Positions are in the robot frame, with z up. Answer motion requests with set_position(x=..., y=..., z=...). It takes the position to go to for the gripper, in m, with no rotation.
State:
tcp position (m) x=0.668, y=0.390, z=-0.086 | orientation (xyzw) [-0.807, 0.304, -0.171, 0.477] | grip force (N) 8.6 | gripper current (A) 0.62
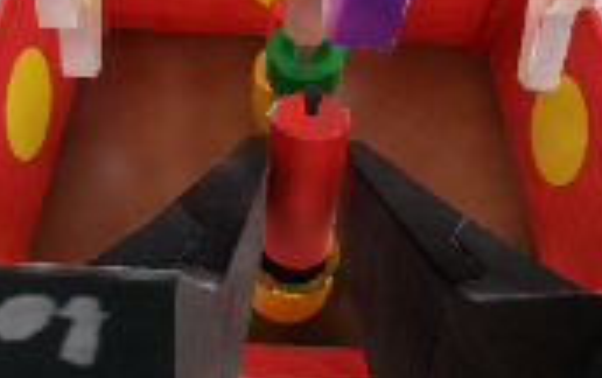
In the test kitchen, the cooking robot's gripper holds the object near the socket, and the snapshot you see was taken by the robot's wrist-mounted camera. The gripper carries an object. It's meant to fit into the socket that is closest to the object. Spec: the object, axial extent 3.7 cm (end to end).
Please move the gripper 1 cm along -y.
set_position(x=0.668, y=0.380, z=-0.086)
